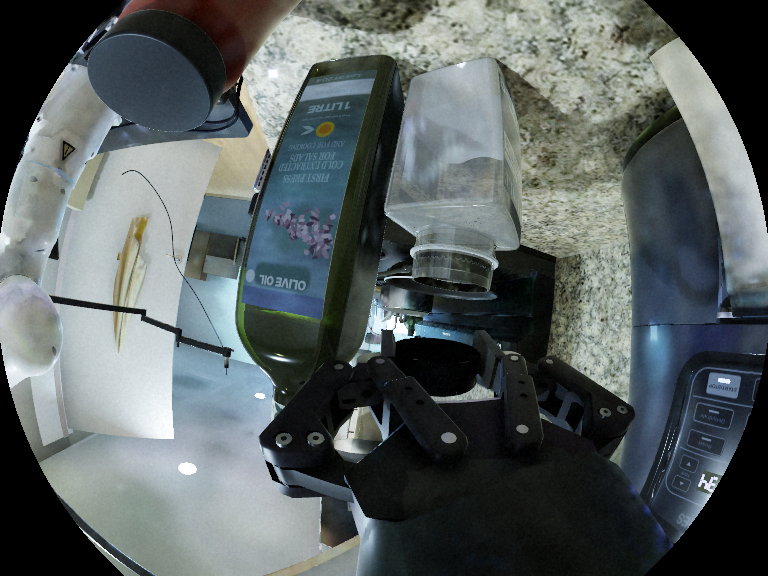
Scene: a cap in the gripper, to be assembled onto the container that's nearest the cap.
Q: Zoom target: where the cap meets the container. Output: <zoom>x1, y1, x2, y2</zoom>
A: <zoom>340, 220, 530, 410</zoom>
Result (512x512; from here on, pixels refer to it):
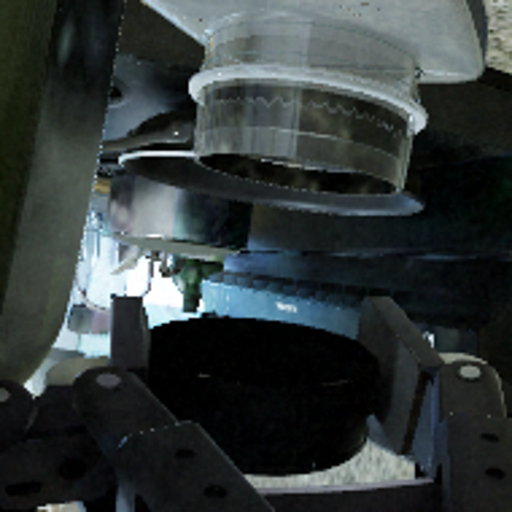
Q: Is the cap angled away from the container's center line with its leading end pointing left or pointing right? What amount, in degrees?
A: Left, 3°
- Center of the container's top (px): (297, 177)
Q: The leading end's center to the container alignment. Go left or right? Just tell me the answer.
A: Right
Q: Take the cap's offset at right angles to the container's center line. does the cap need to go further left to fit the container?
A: no
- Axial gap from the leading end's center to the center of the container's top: 39.0 mm
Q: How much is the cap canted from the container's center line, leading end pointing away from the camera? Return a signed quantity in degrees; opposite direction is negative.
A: -11
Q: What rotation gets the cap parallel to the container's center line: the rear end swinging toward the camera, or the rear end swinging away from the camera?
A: Toward
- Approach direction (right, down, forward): [0.16, -0.98, 0.10]
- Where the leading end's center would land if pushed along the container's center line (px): (285, 175)
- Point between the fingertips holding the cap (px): (250, 330)
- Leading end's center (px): (259, 347)
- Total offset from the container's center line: 2.7 mm
